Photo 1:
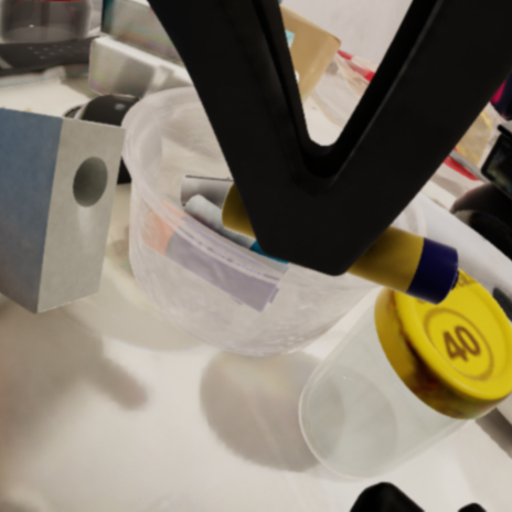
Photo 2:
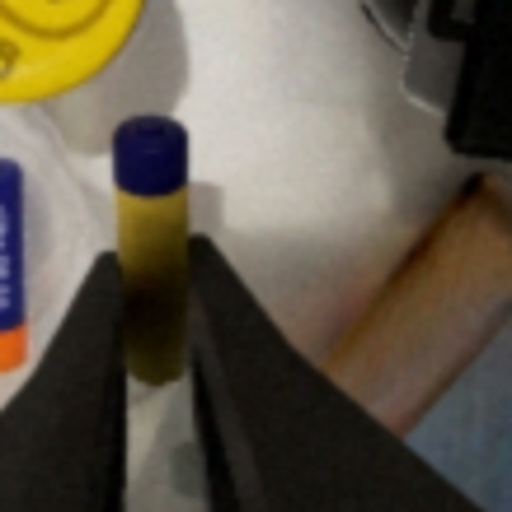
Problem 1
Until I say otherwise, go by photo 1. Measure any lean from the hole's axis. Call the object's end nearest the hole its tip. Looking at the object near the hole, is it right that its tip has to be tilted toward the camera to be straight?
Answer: No
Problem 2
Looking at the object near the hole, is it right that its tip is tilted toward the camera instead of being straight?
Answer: Yes
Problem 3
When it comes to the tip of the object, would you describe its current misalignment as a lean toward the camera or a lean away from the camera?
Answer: Toward
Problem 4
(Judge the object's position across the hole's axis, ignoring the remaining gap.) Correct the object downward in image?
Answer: Yes
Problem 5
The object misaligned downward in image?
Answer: No
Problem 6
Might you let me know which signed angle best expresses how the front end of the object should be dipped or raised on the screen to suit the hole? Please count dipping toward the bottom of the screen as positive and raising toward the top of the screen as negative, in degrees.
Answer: +3°
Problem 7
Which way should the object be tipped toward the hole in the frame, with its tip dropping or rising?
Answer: dropping
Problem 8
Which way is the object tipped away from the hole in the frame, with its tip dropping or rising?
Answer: rising
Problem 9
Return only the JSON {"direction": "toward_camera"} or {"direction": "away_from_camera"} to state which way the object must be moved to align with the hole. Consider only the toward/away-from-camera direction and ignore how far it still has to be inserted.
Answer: {"direction": "toward_camera"}
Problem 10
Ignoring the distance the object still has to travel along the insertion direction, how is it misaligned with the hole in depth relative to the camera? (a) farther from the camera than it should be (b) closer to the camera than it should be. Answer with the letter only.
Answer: a
